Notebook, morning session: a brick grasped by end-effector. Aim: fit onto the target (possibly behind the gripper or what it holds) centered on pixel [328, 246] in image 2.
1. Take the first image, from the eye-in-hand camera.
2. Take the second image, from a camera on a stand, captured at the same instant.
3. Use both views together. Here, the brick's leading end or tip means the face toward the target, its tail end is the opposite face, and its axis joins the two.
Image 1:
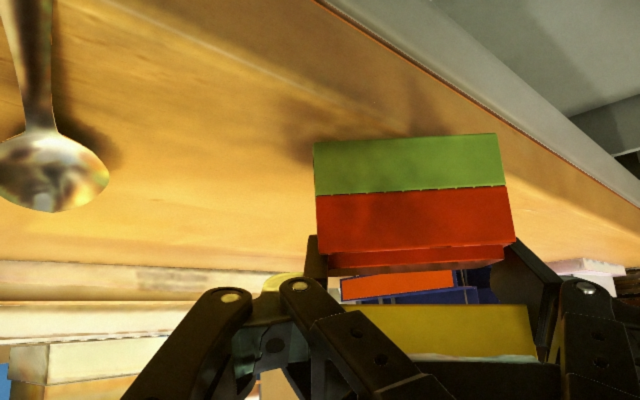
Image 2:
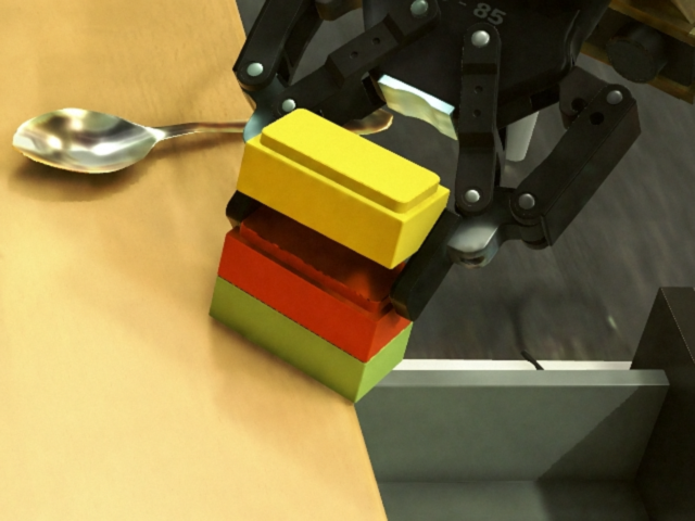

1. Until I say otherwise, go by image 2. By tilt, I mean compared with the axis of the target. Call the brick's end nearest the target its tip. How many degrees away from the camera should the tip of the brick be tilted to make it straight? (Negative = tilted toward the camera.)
8°
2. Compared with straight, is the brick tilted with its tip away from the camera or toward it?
It's tilted with its tip toward the camera.
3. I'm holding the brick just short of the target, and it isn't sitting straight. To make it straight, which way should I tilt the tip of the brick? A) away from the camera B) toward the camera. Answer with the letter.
A
